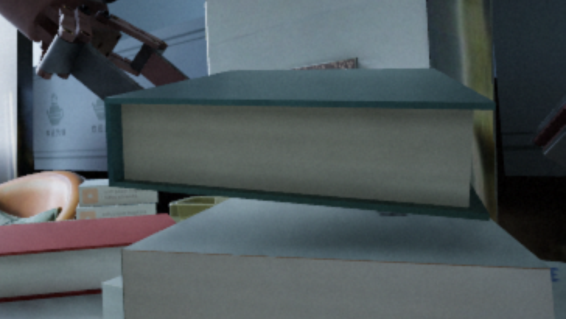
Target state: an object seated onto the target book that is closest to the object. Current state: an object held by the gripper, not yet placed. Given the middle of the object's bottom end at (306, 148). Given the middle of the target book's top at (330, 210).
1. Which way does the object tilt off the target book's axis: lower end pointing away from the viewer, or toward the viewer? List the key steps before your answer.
If it were straight, the object would be seen about 88° from end-on
It's seen about 78° from end-on
Its tail end leans 88 - 78 = 10° toward the viewer, so its lower end points away from the viewer
Final answer: away

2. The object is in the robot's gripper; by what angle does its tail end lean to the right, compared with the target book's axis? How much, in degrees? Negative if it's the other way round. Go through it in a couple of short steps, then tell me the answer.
Lower end at (306, 148)
30 mm back along its center line: (306, 99)
If it were straight, that would be at (303, 99)
The difference has a component of 3.6 px to the right
At about 1.72 px/mm, that's 3.6 / 1.72 = 2.1 mm
Its tail end leans asin(2.1 / 30) = 4° that way, so its lower end points to the left
Final answer: 4

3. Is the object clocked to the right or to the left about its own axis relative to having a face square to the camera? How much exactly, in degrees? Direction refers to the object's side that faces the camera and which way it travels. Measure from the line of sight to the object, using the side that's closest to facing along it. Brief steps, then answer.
Across its lower end, its midline runs from (188, 142) to (450, 155)
Square to the camera, that would run from (184, 145) to (446, 151)
So it's rolled about 7° to the left
Final answer: left, 7°

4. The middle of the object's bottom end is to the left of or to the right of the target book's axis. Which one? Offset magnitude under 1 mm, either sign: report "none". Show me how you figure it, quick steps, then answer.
Lower end at (306, 148), target book at (330, 210)
Gap along the axis ≈ 36.7 mm
Pushed straight on, it lands at (310, 209)
Its miss has a component of 19.9 px to the left
Scale that way ≈ 1.75 px/mm
Offset = 19.9 / 1.75 = 11.4 mm
Final answer: left

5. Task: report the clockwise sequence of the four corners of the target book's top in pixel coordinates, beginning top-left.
(119, 249), (249, 189), (453, 187), (552, 268)

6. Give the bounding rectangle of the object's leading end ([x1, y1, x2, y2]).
[108, 119, 489, 220]

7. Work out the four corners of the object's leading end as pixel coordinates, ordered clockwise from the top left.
(108, 186), (231, 119), (431, 124), (489, 220)

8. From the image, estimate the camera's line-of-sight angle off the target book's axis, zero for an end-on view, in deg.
81°
